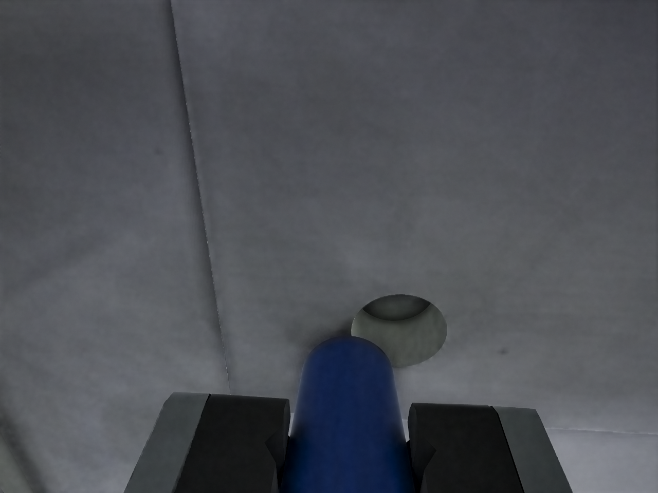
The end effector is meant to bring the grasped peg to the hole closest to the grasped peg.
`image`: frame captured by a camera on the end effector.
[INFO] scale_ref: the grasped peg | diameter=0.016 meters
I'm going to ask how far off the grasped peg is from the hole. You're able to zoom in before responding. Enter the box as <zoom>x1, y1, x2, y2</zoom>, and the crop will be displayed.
<zoom>140, 143, 490, 493</zoom>
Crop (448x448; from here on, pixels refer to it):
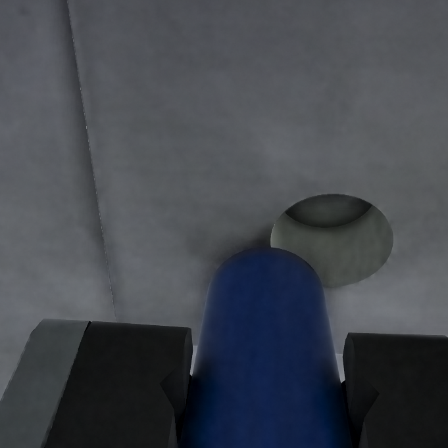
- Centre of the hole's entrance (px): x=331, y=243
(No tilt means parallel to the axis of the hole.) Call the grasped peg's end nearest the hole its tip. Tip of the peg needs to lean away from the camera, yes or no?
No
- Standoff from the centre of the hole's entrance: 6 mm
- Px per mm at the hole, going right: 7.2
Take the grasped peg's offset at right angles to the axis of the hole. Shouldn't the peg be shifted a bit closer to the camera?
Yes
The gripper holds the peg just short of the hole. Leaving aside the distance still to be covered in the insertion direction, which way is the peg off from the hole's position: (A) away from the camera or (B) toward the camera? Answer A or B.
A
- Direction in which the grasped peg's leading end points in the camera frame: [0.04, -0.27, 0.96]
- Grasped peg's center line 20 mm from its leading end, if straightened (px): x=259, y=438
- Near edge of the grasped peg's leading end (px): x=262, y=245
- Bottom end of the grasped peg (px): x=265, y=298
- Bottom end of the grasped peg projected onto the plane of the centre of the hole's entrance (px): x=266, y=268
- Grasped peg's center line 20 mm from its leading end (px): x=265, y=402
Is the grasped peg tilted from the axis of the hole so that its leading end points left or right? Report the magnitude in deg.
Left, 2 deg
